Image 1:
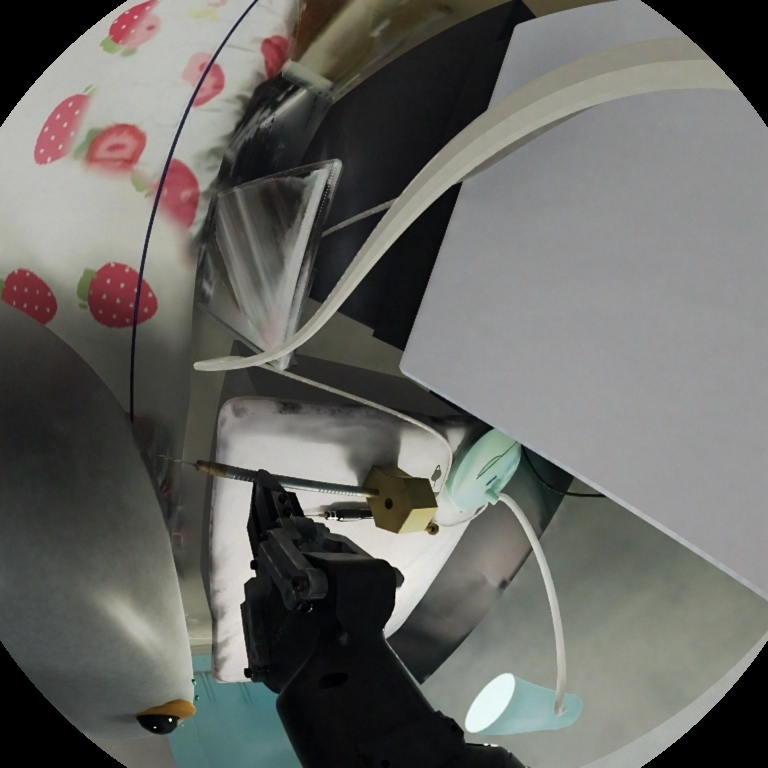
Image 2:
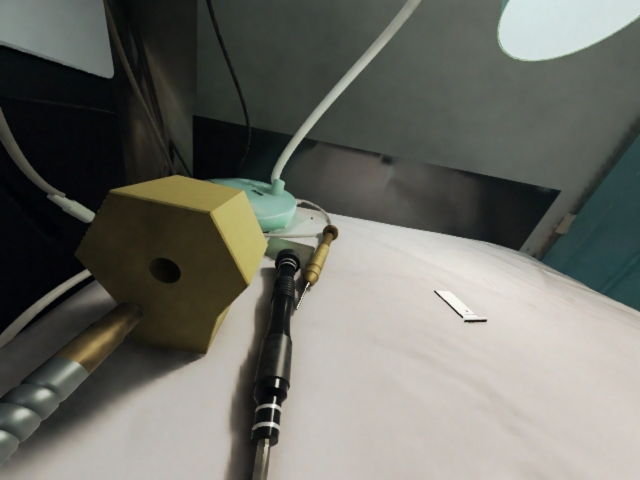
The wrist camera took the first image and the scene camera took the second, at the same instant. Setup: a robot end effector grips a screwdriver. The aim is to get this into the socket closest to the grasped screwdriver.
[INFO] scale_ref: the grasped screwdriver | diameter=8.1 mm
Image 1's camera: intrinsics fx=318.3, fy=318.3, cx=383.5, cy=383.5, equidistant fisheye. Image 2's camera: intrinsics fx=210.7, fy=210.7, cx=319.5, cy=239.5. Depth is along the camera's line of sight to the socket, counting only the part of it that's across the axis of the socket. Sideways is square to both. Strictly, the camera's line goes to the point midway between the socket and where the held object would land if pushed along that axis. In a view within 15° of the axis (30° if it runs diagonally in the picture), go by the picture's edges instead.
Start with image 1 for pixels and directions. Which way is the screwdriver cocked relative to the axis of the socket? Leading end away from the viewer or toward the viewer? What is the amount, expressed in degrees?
Toward, 1 degree
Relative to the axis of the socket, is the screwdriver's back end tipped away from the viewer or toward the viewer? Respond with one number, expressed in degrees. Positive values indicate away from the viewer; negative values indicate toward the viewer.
1
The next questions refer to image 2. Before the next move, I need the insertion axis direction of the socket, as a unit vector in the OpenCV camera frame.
[-0.03, -0.41, 0.91]
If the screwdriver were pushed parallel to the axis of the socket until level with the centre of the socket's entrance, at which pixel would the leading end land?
[153, 290]
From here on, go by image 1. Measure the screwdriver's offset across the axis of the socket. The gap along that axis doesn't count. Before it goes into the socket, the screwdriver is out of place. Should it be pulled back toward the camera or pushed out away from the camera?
Pulled back
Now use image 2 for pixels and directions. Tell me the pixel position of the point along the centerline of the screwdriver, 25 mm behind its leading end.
[27, 406]
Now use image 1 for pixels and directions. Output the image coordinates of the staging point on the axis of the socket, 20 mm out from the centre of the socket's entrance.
[369, 504]
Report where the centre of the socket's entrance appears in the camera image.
[388, 503]
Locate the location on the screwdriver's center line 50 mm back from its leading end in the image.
[323, 487]
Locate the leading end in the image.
[377, 493]
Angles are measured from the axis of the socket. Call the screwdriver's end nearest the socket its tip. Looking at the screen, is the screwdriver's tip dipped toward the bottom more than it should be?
Yes
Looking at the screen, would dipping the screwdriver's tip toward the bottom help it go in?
No
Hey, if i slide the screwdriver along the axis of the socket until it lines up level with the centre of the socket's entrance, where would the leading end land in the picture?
[385, 493]
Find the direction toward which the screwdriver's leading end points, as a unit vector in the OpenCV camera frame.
[0.75, 0.28, 0.60]
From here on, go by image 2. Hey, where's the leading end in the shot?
[134, 308]
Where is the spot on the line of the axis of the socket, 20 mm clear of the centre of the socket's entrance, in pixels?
[109, 318]
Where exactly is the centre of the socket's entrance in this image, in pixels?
[165, 270]
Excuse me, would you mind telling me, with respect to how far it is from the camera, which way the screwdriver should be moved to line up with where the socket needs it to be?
Nearer the camera
